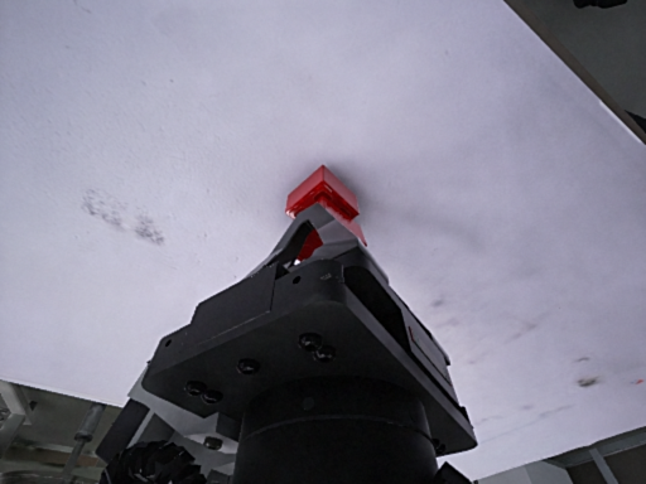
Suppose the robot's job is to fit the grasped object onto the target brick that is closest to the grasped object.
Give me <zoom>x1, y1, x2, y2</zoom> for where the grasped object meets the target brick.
<zoom>270, 150, 400, 280</zoom>
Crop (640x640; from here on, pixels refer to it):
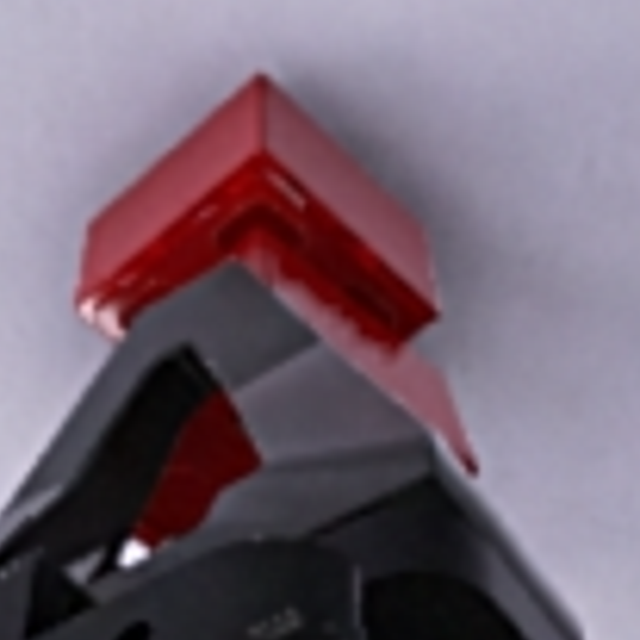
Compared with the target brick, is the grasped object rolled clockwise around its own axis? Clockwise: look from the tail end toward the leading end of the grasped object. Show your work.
Across its leading end, its midline runs from [175, 474] to [356, 303]
Matched to the target brick, that would run from [170, 471] to [361, 307]
So it's rolled about 3° anticlockwise
So: No
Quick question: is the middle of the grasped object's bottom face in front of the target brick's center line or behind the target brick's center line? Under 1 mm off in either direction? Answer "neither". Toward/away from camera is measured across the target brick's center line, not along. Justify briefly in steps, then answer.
Leading end at [263, 391], target brick at [257, 321]
Gap along the axis ≈ 4.6 mm
Pushed straight on, it lands at [263, 368]
Its miss has a component of 46.7 px away from the viewer
Scale that way ≈ 6.94 px/mm
Offset = 46.7 / 6.94 = 6.7 mm
So: Behind
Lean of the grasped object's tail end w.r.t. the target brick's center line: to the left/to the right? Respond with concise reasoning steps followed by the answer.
Leading end at [263, 391]
10 mm back along its center line: [272, 440]
If it were straight, that would be at [263, 445]
The difference has a component of 8.6 px to the right
At about 8.92 px/mm, that's 8.6 / 8.92 = 1.0 mm
Its tail end leans asin(1.0 / 10) = 6° that way, so its leading end points to the left
So: Right
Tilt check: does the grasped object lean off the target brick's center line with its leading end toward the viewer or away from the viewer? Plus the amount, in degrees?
3° away
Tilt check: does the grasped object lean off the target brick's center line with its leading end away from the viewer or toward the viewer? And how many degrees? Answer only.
3° away
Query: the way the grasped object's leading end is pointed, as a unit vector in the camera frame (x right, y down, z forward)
[-0.10, -0.58, 0.81]
